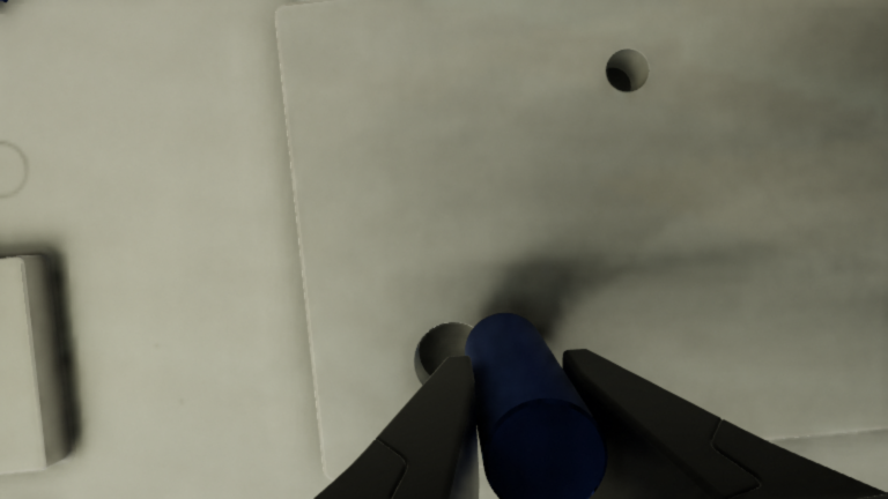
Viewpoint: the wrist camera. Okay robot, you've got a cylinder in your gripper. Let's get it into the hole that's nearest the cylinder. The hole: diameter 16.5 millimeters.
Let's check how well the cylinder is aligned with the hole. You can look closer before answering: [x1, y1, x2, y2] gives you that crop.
[290, 159, 630, 499]
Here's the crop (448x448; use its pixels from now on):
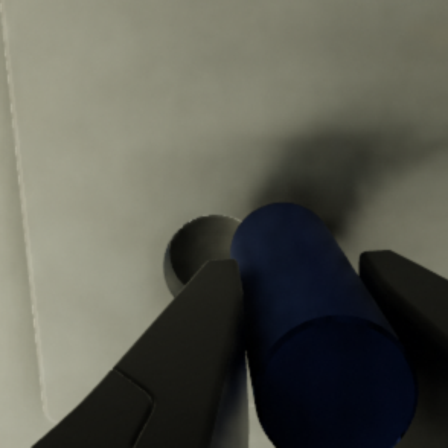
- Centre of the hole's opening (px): [215, 266]
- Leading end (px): [281, 252]
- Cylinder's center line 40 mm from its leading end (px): [322, 358]
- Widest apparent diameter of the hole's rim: 103 px
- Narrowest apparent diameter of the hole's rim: 100 px
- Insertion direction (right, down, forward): [0.02, -0.01, 1.00]
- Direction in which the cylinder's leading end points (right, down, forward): [-0.02, -0.13, 0.99]
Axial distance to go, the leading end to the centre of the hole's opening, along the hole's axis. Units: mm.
Unclear from nearly end-on: probably 0 to 12 mm. A look from the side would settle it.
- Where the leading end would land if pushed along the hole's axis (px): [279, 247]
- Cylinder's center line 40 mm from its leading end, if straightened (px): [308, 315]
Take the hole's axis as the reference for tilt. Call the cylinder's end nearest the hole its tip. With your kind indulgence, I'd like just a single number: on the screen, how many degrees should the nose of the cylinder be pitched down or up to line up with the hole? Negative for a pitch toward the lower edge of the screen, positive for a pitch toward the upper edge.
-7°
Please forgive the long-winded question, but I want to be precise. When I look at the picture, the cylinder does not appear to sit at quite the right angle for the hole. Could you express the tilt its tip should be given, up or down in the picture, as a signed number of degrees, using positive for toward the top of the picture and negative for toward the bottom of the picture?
-7°
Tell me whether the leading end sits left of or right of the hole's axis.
Right
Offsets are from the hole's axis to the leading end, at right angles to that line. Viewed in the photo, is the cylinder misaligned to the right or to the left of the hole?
Right
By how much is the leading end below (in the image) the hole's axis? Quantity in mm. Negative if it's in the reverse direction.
-3.2
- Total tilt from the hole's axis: 7 degrees
